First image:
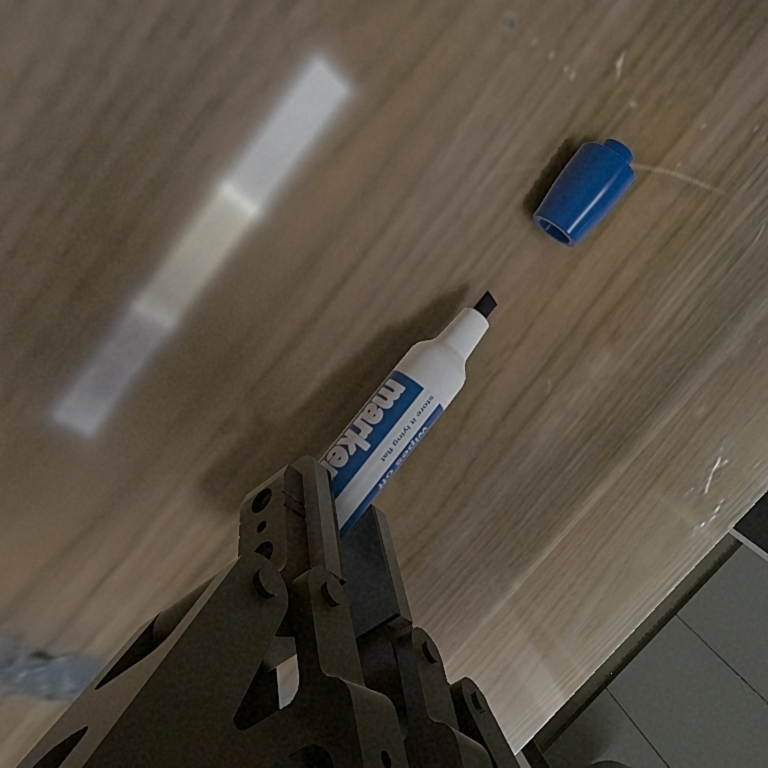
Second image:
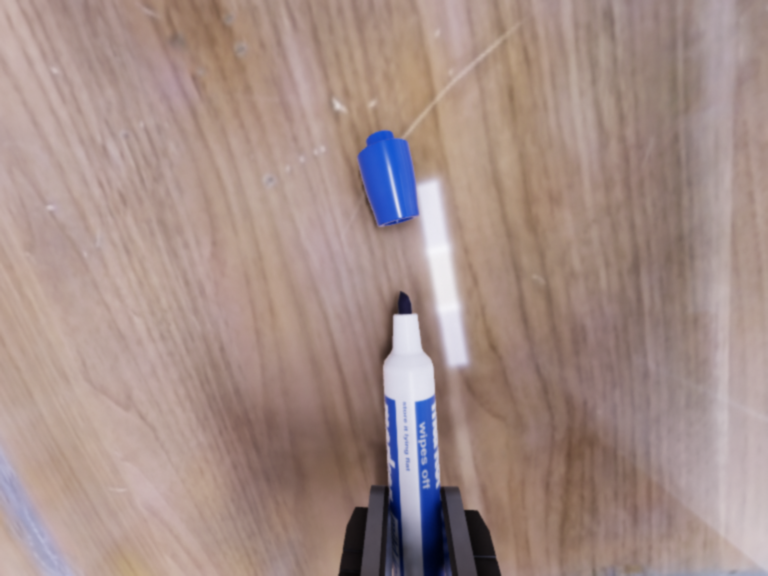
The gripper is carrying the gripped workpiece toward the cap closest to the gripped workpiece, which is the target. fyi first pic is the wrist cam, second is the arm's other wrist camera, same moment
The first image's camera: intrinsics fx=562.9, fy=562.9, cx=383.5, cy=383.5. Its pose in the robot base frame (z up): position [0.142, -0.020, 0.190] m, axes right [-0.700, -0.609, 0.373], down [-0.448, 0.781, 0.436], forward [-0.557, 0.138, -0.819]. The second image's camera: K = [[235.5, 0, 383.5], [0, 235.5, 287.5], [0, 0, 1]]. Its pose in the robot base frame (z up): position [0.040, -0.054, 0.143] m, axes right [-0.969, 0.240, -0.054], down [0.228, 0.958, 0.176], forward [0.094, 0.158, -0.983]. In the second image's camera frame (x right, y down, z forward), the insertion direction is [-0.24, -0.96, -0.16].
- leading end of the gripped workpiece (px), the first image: [492, 292]
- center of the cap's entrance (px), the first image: [553, 231]
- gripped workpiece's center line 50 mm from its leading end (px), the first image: [384, 427]
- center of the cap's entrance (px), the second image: [398, 221]
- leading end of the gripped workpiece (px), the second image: [402, 290]
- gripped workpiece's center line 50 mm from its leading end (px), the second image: [409, 428]
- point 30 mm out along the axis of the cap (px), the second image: [416, 301]
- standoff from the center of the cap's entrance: 24.6 mm
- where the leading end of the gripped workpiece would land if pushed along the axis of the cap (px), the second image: [386, 224]
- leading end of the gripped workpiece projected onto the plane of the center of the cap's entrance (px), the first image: [547, 223]
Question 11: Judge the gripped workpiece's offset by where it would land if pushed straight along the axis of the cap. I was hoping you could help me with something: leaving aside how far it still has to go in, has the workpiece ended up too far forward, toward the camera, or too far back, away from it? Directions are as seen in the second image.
forward
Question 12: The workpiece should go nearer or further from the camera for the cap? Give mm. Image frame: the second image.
Further, 0.8 mm.
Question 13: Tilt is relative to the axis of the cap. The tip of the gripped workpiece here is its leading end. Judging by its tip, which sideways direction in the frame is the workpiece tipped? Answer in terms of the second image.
Right
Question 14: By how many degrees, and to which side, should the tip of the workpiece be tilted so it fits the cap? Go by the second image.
10° to the left
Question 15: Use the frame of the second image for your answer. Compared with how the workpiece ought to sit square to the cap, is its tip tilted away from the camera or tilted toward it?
Away from the camera
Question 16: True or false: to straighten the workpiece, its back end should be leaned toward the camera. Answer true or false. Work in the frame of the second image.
false
